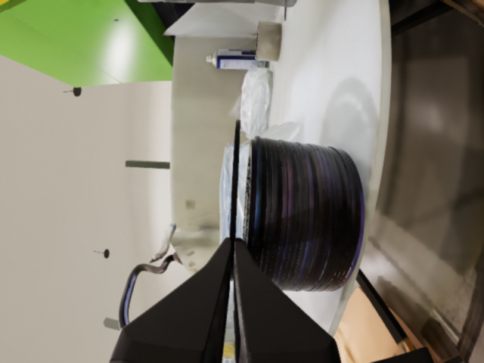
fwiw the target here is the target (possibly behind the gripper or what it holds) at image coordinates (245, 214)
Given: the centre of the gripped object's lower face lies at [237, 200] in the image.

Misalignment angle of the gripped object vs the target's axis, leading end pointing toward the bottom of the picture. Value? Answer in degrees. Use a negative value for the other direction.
-1
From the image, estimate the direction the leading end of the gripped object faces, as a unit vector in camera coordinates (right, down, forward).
[1.00, 0.04, 0.01]
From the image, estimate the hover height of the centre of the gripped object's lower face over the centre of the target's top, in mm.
6.3 mm
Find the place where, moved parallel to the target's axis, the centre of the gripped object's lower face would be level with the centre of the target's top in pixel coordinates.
[247, 201]
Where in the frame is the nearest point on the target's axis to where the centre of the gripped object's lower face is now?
[236, 213]
